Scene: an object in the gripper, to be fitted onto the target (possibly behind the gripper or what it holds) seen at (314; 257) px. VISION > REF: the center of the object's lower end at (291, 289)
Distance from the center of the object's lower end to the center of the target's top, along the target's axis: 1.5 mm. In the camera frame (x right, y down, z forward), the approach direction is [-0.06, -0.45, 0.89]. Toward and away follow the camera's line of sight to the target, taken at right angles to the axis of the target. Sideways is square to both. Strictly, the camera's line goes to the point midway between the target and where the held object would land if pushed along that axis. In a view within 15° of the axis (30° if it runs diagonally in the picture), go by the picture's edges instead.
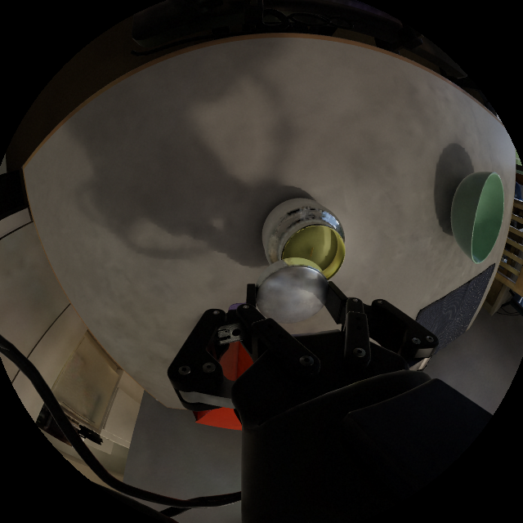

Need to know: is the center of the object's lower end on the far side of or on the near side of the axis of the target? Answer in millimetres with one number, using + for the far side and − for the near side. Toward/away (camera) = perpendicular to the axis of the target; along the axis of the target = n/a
18

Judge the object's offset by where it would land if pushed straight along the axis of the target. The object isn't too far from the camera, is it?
Yes, it is.
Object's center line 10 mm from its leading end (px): (293, 296)
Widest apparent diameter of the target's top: 68 px
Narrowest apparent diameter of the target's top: 58 px
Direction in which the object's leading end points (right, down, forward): [-0.05, -0.48, 0.88]
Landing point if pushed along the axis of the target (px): (290, 288)
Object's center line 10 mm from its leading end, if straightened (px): (293, 295)
